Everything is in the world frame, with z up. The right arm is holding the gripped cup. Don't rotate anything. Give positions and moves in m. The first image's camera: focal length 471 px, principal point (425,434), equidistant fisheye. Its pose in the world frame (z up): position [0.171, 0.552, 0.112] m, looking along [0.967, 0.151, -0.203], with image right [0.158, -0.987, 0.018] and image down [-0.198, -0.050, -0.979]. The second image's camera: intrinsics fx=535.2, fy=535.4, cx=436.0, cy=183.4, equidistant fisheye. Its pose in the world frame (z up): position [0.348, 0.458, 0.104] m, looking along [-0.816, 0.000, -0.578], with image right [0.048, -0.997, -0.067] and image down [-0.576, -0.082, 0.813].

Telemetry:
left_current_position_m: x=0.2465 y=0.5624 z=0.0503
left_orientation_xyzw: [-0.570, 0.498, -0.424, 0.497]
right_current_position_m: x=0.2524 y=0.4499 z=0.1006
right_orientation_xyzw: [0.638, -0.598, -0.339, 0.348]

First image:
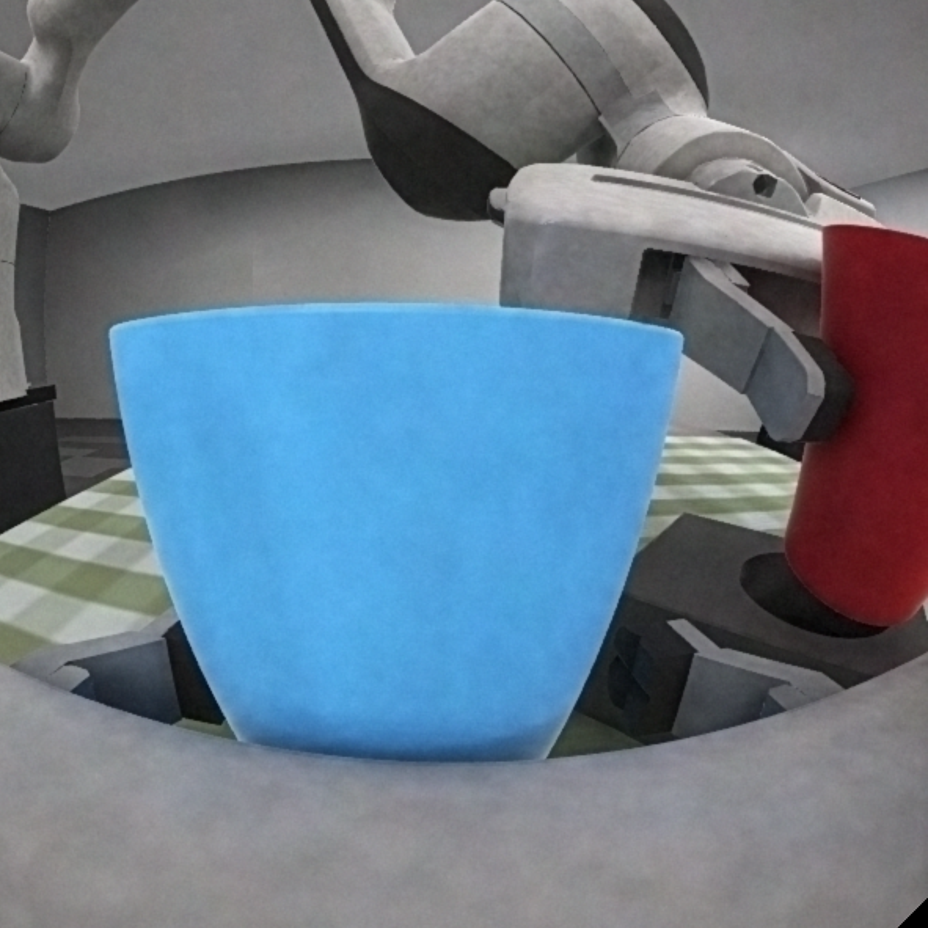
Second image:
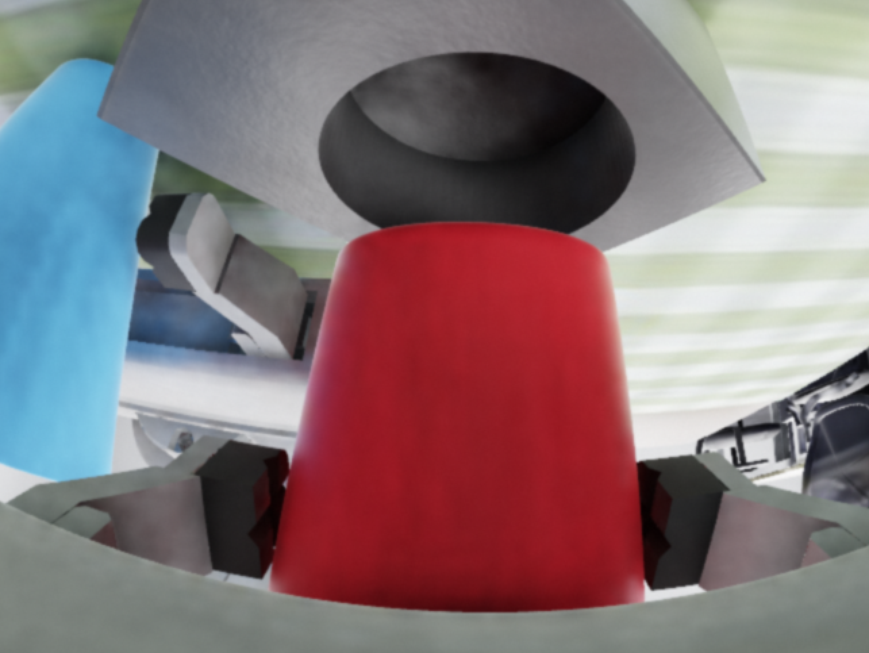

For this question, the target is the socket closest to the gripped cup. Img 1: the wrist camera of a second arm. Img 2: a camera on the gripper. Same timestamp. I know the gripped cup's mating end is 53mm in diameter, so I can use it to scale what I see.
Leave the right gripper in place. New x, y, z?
x=0.2524 y=0.4499 z=0.1006
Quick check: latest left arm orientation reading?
[-0.570, 0.498, -0.424, 0.497]
